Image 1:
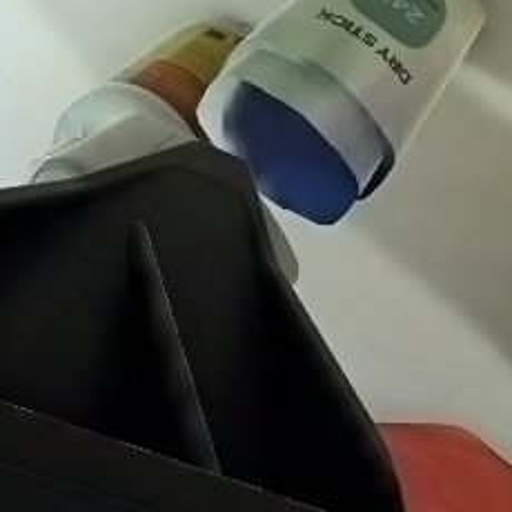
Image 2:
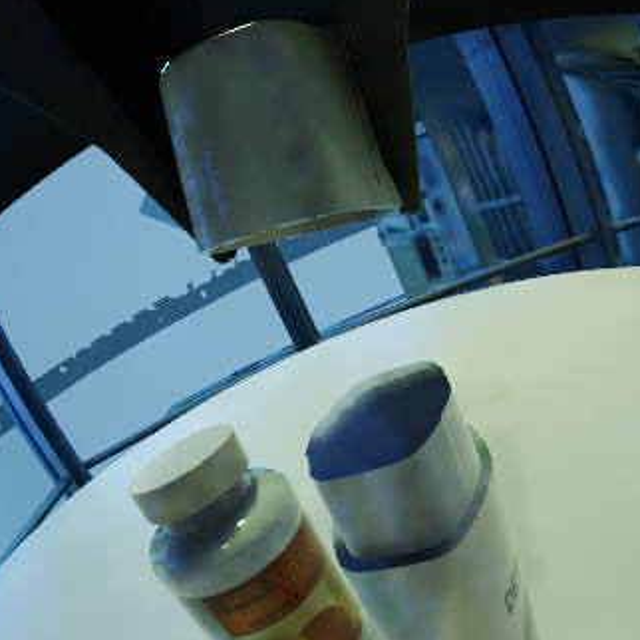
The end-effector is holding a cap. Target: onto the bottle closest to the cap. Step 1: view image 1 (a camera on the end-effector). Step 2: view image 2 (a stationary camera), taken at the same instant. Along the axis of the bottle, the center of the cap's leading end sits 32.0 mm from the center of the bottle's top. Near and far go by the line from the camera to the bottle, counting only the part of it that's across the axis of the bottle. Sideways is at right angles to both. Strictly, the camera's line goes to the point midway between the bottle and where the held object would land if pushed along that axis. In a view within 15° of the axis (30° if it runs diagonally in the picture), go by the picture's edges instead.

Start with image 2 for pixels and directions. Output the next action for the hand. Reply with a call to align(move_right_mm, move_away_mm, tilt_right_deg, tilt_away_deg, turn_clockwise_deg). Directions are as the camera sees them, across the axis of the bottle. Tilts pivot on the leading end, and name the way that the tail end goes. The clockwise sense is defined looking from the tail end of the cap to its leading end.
align(-1.8, -2.7, -10, 0, 0)
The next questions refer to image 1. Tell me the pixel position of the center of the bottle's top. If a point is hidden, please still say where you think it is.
(273, 150)
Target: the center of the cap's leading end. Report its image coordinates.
(190, 216)
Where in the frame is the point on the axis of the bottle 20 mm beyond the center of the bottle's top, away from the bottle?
(231, 197)
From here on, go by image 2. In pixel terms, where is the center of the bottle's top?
(379, 409)
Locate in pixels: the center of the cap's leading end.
(313, 227)
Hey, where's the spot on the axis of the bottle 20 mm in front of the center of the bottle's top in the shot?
(333, 300)
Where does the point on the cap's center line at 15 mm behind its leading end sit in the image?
(292, 140)
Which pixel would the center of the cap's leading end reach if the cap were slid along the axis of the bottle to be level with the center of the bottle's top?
(387, 400)
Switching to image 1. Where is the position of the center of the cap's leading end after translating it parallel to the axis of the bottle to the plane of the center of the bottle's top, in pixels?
(264, 138)
